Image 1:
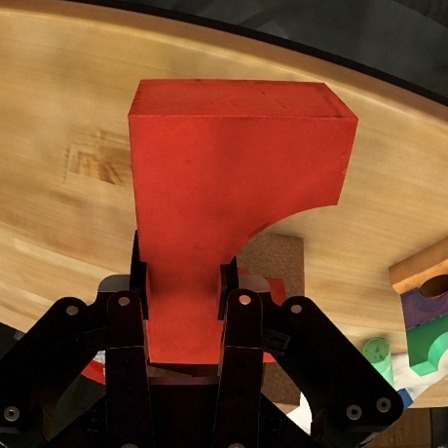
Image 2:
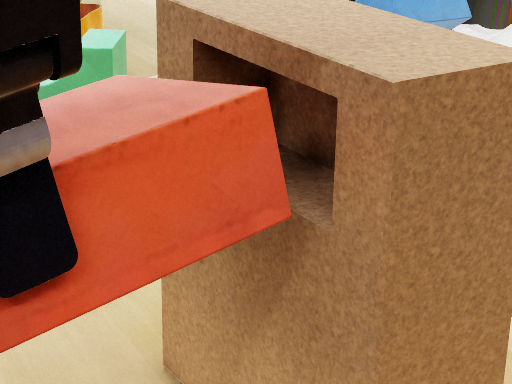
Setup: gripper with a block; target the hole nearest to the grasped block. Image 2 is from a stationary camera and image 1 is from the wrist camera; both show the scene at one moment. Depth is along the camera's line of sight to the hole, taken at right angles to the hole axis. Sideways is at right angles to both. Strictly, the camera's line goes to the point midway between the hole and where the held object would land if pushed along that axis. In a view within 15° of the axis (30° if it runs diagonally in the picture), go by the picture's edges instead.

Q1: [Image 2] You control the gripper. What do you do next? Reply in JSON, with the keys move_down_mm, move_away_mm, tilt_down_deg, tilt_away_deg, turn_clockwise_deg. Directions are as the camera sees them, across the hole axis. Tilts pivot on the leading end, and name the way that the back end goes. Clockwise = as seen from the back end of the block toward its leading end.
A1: {"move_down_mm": -0.2, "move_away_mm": -0.2, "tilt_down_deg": -9, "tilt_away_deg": 3, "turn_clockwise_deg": 10}
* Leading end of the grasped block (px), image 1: (214, 338)
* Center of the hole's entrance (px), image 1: (208, 350)
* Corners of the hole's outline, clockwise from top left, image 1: (158, 313), (268, 334), (262, 387), (142, 364)
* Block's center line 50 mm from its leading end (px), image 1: (222, 286)
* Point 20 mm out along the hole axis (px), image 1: (214, 338)
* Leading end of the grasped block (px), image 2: (198, 140)
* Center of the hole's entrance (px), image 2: (257, 128)
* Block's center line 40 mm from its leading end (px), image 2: (78, 187)
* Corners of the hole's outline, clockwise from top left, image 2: (192, 38), (337, 98), (331, 233), (193, 153)
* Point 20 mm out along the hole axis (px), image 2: (198, 139)
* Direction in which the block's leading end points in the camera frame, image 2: [0.77, -0.34, 0.55]
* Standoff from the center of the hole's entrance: 19.9 mm
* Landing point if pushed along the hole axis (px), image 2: (257, 129)
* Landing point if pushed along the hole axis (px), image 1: (209, 350)
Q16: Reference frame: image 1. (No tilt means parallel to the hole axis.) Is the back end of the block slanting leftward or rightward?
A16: It slants leftward.
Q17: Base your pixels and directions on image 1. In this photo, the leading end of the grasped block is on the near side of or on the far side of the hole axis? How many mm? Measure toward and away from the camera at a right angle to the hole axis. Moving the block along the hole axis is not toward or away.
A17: Far side, 0.3 mm
